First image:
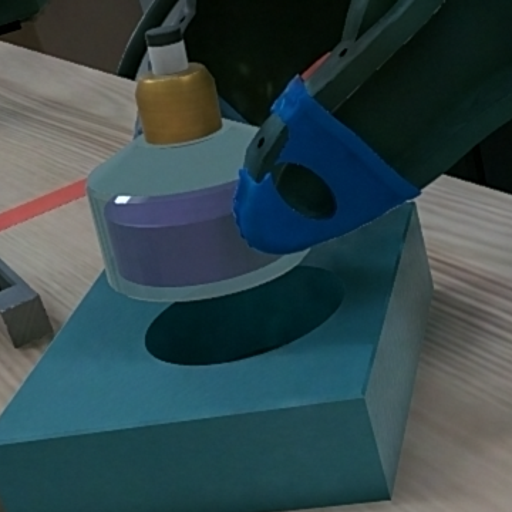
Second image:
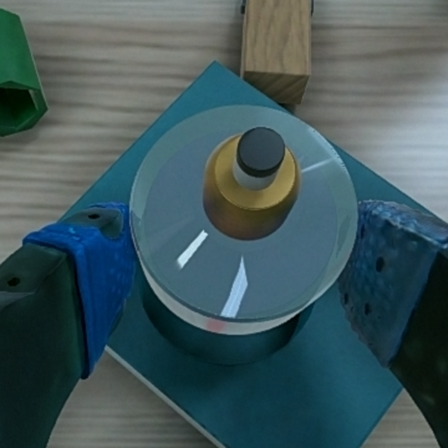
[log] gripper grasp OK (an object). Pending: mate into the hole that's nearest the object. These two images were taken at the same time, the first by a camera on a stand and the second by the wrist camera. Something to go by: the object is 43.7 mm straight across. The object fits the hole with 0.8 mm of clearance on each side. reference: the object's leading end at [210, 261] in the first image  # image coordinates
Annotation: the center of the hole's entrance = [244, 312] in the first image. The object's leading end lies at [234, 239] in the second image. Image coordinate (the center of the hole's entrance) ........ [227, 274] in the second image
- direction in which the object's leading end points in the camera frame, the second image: [0.02, 0.18, 0.98]
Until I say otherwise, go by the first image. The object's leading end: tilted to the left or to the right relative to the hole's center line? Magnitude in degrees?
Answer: left, 6 degrees
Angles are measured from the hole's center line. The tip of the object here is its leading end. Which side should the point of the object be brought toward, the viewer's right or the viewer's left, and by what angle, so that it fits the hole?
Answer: The viewer's right, 6°
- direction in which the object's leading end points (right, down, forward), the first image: [0.16, 0.86, 0.48]
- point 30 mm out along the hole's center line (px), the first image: [204, 183]
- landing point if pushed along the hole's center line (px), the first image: [228, 319]
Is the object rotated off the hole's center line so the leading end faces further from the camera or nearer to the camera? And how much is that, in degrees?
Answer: nearer, 1 degree
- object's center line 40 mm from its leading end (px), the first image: [171, 70]
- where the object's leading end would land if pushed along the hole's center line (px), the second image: [229, 260]
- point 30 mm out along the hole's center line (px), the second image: [239, 227]
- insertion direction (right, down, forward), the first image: [0.25, 0.83, 0.51]
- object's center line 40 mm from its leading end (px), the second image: [255, 170]
